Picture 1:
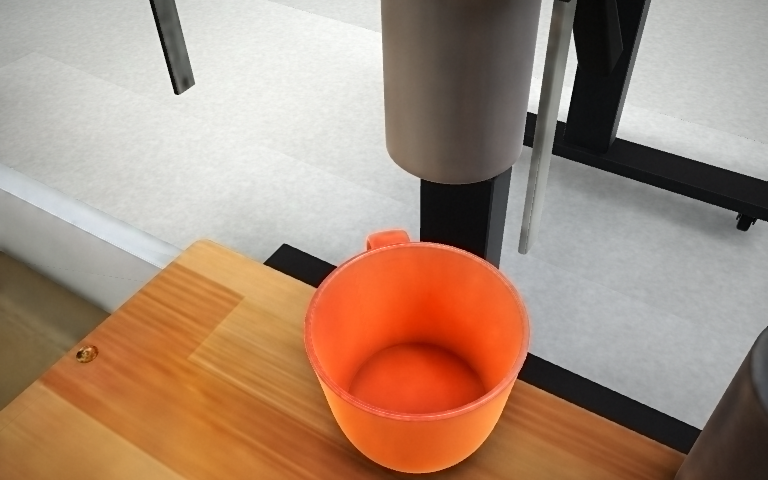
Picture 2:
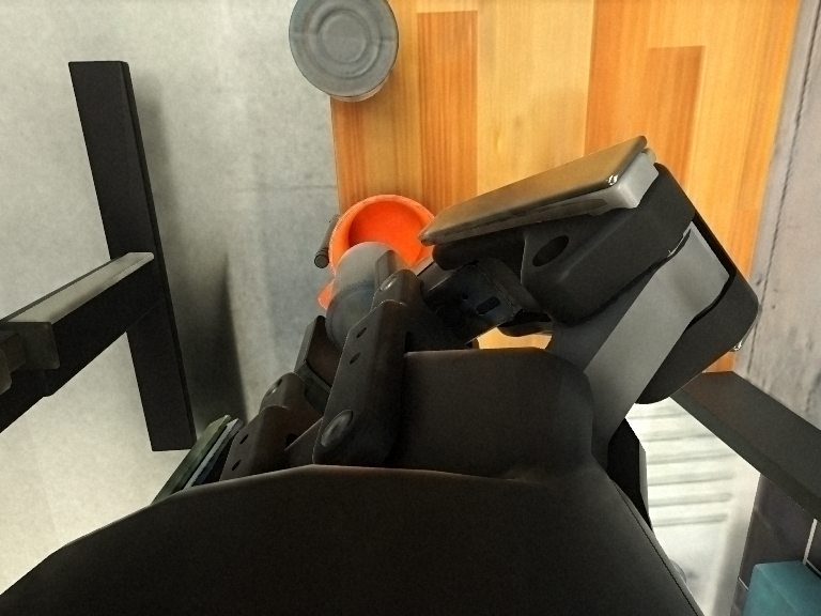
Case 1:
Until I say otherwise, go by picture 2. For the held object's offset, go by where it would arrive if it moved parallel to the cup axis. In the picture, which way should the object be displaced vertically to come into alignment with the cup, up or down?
Down

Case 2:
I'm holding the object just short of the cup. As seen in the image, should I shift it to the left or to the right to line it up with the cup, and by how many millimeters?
To the right, 8.3 mm

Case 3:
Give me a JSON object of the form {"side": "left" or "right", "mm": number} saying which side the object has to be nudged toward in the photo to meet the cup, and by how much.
{"side": "right", "mm": 8.3}
